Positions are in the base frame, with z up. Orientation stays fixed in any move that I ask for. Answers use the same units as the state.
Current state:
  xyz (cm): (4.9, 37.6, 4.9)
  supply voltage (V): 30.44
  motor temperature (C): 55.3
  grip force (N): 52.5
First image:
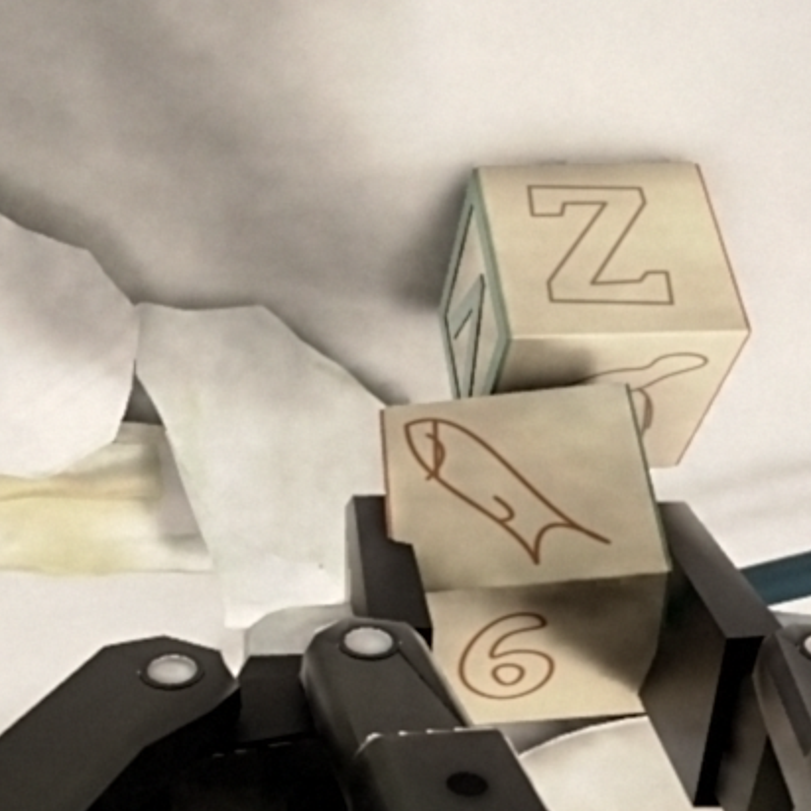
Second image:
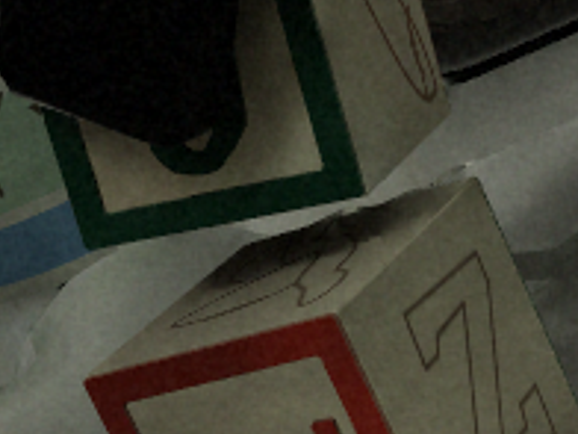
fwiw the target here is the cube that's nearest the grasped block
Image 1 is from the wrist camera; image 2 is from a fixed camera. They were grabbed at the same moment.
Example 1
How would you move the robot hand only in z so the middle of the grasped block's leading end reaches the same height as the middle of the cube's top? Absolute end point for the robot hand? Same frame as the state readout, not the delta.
(4.9, 37.6, 4.3)
